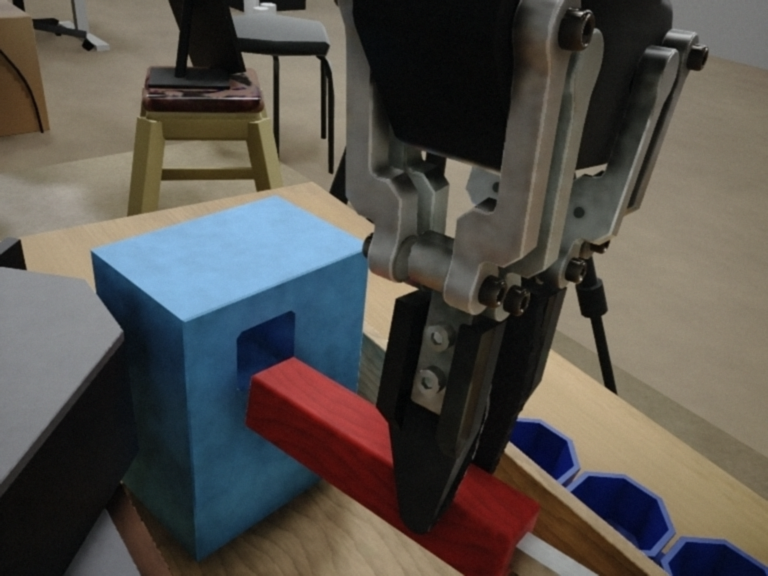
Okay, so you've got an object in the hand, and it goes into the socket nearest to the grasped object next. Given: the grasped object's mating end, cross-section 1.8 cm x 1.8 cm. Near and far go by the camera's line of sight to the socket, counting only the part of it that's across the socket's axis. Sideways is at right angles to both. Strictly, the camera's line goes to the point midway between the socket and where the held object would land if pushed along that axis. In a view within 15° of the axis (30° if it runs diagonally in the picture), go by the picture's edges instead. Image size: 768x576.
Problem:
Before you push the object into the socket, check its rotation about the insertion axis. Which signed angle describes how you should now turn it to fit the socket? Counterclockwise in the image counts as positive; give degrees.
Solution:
+8°
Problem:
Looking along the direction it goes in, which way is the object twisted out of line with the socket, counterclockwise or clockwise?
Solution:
It's twisted 8° clockwise out of line.
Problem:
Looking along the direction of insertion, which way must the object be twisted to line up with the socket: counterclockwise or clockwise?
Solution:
counterclockwise
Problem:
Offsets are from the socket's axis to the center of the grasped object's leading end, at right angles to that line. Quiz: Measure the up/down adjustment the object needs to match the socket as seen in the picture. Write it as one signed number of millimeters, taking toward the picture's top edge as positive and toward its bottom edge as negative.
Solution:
+8.6 mm
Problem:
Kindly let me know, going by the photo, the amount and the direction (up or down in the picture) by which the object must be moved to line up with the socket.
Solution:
Up, 8.6 mm
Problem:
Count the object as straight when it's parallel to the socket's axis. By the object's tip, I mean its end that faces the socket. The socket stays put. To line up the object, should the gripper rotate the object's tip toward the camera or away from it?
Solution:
Rotate the tip 5° away from the camera.
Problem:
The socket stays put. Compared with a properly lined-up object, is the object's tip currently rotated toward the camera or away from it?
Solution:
The tip is rotated 5° toward the camera.
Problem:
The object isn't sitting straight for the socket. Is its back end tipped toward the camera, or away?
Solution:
Away
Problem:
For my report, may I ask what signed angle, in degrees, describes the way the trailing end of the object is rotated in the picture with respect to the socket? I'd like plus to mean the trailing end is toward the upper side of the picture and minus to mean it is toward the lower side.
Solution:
+4°
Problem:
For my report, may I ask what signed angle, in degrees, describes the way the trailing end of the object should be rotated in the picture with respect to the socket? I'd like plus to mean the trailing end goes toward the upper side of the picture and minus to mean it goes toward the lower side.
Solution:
-4°
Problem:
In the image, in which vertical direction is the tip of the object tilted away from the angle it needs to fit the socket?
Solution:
Down
